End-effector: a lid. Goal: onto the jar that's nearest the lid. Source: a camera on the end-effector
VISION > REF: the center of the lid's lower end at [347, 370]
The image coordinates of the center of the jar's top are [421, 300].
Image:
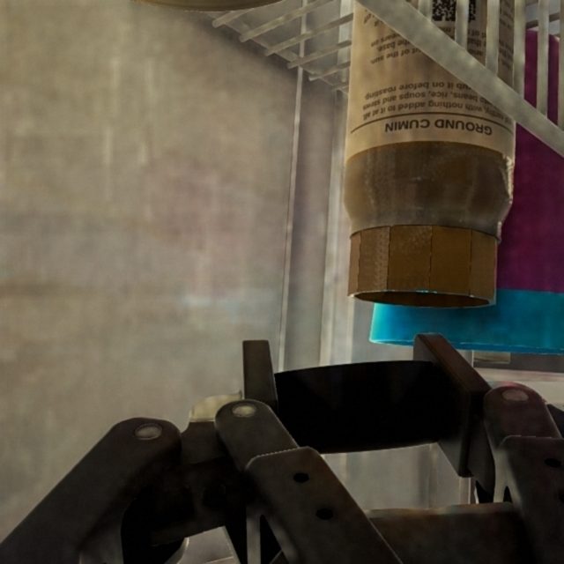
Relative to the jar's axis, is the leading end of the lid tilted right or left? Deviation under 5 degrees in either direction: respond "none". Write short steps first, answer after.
Leading end at [347, 370]
10 mm back along its center line: [351, 409]
If it were straight, that would be at [345, 409]
The difference has a component of 6.5 px right
At about 3.88 px/mm, that's 6.5 / 3.88 = 1.7 mm
Its rear end leans asin(1.7 / 10) = 10° that way, so its leading end points left
Answer: left
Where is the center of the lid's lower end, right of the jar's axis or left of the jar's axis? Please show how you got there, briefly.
Leading end at [347, 370], jar at [421, 300]
Gap along the axis ≈ 19.5 mm
Pushed straight on, it lands at [352, 296]
Its miss has a component of 69.0 px left
Scale that way ≈ 3.84 px/mm
Offset = 69.0 / 3.84 = 18.0 mm
Answer: left
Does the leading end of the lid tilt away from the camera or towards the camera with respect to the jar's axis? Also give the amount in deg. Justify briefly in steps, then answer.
If it were straight, the lid would be seen about 91° from end-on
It's seen about 86° from end-on
Its rear end leans 91 - 86 = 5° towards the camera, so its leading end points away from the camera
Answer: 5 degrees away
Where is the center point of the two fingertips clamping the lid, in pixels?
[340, 366]
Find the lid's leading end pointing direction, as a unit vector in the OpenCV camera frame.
[-0.08, -0.97, 0.22]
